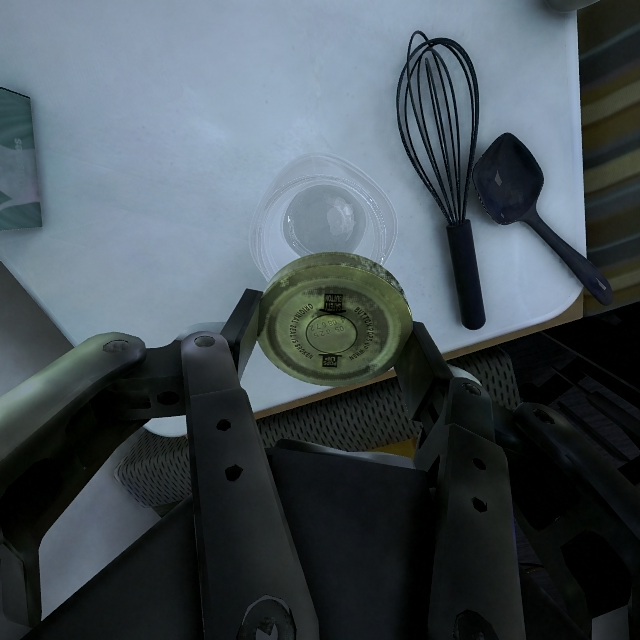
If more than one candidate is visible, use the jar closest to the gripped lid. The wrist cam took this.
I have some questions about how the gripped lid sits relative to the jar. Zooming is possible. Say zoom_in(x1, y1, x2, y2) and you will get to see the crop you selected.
zoom_in(170, 130, 540, 500)
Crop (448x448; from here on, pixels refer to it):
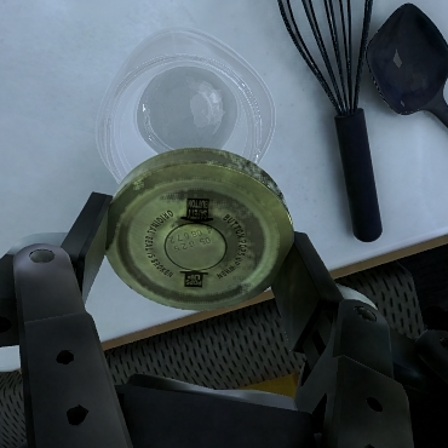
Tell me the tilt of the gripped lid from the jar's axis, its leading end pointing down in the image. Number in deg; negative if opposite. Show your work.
Leading end at (196, 230)
10 mm back along its center line: (196, 248)
If it were straight, that would be at (197, 242)
The difference has a component of 6.2 px down in the image
At about 2.63 px/mm, that's 6.2 / 2.63 = 2.4 mm
Its tail end leans asin(2.4 / 10) = 14° that way, so its leading end points up in the image
=> -14
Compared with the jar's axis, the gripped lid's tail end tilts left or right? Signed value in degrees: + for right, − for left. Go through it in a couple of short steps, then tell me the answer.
Leading end at (196, 230)
10 mm back along its center line: (196, 248)
If it were straight, that would be at (197, 242)
The difference has a component of 0.9 px left
At about 2.91 px/mm, that's 0.9 / 2.91 = 0.3 mm
Its tail end leans asin(0.3 / 10) = 2° that way, so its leading end points right
=> -2
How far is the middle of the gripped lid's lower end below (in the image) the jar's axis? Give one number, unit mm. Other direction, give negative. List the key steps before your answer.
Leading end at (196, 230), jar at (181, 143)
Gap along the axis ≈ 14.2 mm
Pushed straight on, it lands at (196, 217)
Its miss has a component of 73.4 px down in the image
Scale that way ≈ 2.49 px/mm
Offset = 73.4 / 2.49 = 29.5 mm
=> 29.5
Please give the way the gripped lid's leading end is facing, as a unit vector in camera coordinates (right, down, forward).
[0.06, -0.60, 0.80]
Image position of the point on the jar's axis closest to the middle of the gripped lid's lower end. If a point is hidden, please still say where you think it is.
(180, 149)
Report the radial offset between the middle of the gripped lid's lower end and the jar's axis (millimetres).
30.0 mm
